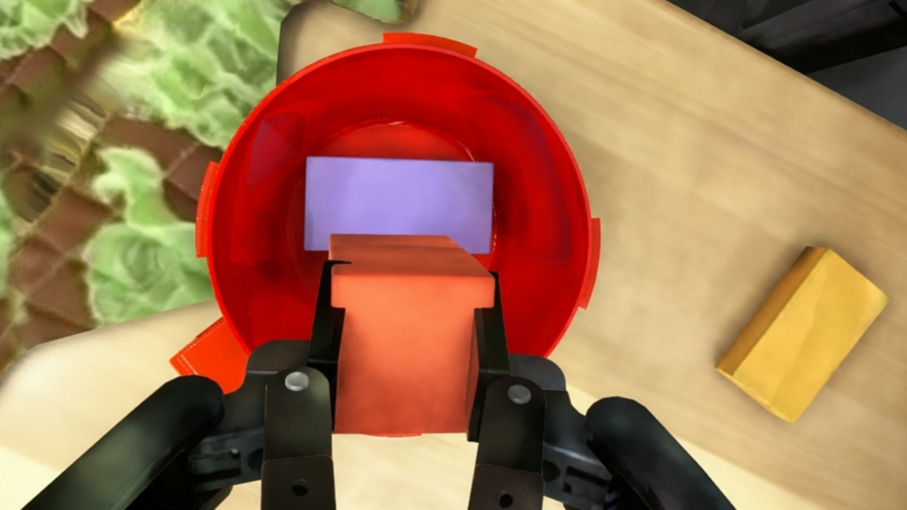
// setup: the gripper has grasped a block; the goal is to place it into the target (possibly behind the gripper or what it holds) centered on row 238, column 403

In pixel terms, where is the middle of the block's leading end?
(387, 291)

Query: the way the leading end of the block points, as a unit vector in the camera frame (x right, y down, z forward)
[-0.11, -0.11, 0.99]

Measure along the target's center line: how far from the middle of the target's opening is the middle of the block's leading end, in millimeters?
Hard to tell from nearly end-on: about 21 to 52 mm. A look from the side would settle it.

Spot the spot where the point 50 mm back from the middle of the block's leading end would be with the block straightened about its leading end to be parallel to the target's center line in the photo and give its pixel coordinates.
(396, 314)

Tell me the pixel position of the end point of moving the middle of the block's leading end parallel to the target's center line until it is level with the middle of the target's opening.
(382, 280)

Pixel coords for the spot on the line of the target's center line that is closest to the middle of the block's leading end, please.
(411, 244)

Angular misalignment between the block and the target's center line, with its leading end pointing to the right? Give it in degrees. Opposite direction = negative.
-1

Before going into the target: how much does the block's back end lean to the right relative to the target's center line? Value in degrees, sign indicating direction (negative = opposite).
1

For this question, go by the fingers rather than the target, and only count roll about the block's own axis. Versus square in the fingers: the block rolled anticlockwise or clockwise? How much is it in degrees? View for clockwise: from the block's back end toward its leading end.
Anticlockwise, 2°

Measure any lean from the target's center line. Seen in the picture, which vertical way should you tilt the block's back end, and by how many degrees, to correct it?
Up, 4°

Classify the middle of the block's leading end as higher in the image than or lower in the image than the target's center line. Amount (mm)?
Lower, 14.8 mm
